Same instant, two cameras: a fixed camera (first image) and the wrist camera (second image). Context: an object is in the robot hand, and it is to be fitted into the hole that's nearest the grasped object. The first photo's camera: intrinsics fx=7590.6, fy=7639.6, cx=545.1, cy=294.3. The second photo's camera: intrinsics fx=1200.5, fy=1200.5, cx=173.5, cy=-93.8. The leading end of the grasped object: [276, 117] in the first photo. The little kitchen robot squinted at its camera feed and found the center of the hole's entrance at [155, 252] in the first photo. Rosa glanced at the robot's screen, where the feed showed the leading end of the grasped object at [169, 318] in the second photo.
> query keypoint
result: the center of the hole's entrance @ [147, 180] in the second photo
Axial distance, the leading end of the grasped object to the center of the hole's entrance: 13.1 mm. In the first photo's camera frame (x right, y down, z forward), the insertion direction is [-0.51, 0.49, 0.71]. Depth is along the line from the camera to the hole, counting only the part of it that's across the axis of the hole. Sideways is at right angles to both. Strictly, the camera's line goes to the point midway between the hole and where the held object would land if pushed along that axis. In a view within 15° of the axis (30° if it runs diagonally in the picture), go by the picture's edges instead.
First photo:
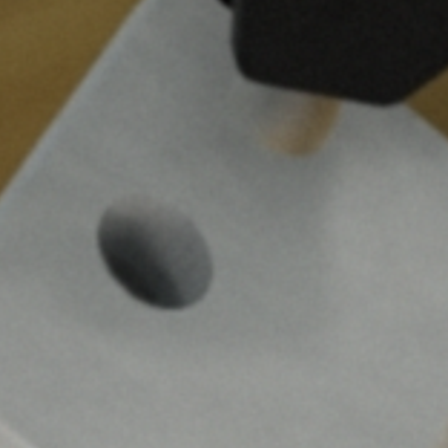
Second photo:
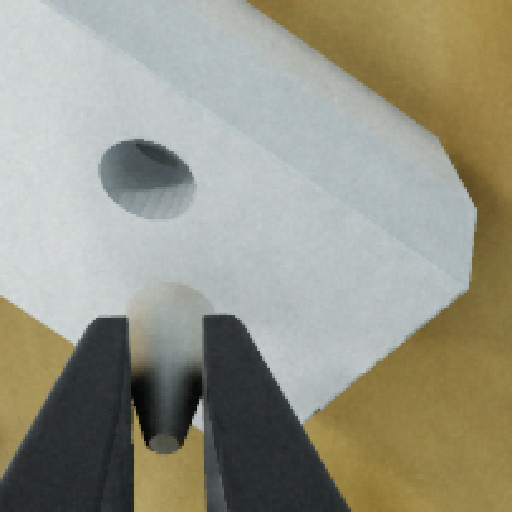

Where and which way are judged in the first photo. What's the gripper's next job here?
Tilt the object's back end 12.1° to the right and 8.8° nearer to the camera, pivoting on its leading end. Shift the object 7.6 mm nearer to the camera. Then slide it straight in.
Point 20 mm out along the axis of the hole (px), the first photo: [275, 126]
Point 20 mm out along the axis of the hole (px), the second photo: [80, 326]
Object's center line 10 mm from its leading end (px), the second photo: [165, 402]
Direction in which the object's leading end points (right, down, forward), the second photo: [0.03, -0.41, 0.91]
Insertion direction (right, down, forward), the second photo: [0.28, -0.46, 0.85]
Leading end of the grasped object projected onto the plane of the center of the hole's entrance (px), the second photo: [205, 224]
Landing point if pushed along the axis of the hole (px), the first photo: [199, 199]

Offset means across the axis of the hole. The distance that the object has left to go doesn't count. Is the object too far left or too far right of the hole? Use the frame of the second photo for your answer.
right

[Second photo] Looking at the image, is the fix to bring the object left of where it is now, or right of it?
The fix is to bring it left.
